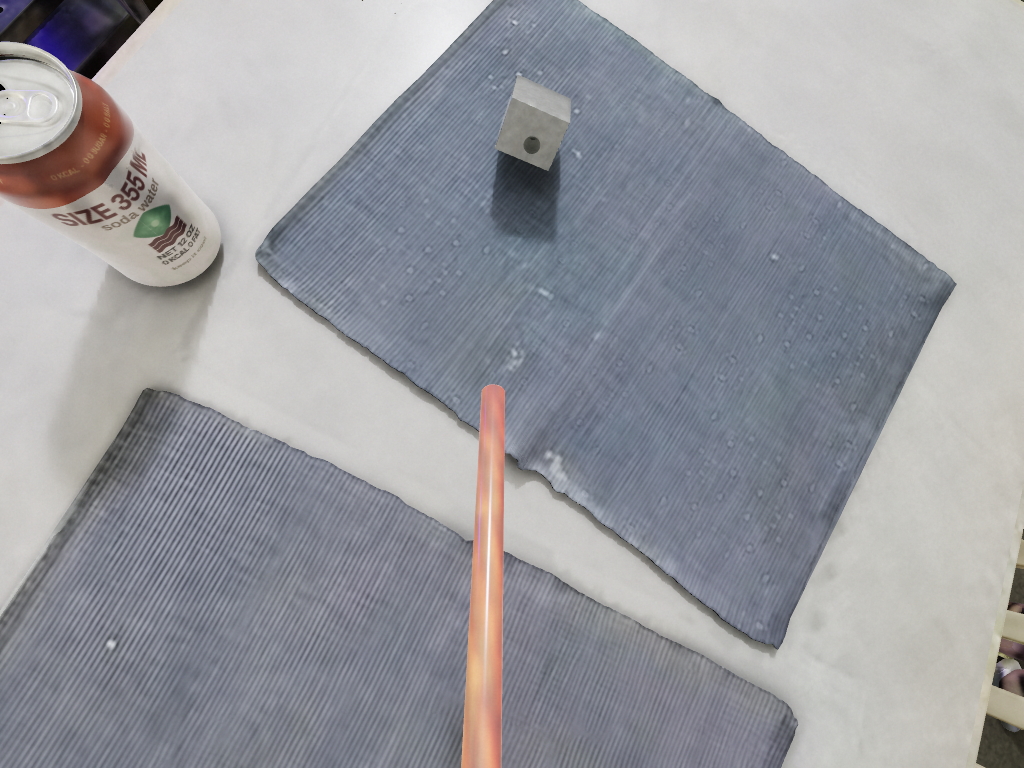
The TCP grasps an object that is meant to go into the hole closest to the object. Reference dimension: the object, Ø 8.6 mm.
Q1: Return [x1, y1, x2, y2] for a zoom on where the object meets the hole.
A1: [260, 30, 750, 520]
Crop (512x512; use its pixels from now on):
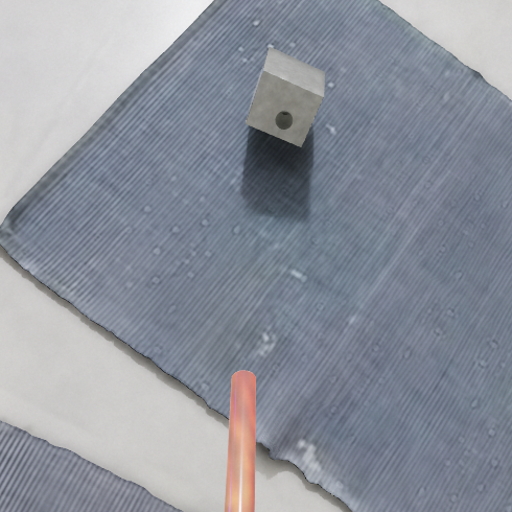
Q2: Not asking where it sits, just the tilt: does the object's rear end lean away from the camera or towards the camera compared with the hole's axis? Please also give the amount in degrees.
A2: 2° towards
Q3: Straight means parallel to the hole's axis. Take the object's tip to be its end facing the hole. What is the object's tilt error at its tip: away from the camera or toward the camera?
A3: The tip is off by 2° away from the camera.
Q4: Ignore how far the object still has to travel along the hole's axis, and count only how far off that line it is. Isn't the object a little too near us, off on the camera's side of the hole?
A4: Yes
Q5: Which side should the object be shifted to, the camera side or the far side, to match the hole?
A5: The far side, 3 mm.
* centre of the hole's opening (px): (284, 120)
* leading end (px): (243, 377)
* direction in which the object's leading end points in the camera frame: [0.00, -0.75, 0.67]
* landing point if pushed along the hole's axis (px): (284, 115)
